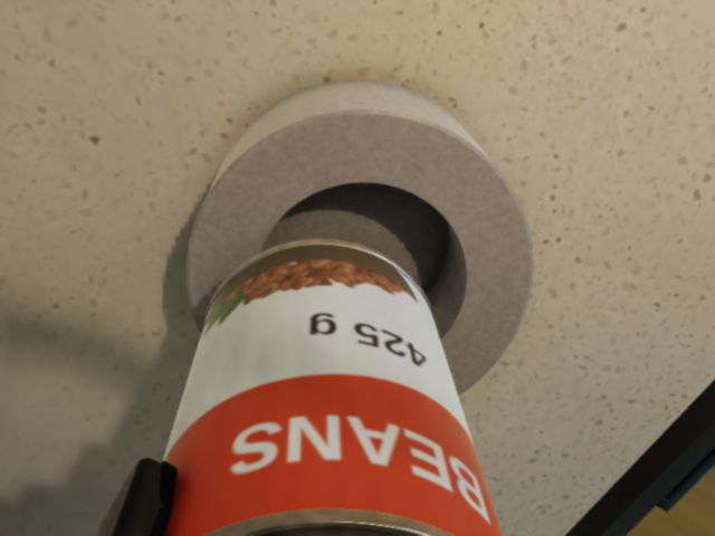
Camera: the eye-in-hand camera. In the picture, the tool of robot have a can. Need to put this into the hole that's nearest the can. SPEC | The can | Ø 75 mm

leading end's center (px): [320, 348]
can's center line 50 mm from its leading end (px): [321, 451]
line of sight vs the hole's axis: 25°
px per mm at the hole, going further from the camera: 2.5
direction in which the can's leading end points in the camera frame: [-0.05, -0.41, 0.91]
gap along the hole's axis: 3.3 cm
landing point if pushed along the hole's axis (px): [320, 300]
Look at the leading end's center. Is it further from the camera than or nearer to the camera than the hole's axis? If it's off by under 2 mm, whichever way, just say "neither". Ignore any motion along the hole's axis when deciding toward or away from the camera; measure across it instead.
further
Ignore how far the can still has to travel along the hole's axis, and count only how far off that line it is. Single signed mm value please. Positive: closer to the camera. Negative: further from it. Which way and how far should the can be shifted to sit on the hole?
6
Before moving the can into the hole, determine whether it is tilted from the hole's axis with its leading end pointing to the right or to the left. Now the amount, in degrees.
0°
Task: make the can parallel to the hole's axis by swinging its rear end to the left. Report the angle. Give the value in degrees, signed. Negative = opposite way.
0
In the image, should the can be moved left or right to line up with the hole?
Right
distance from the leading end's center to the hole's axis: 1.6 cm
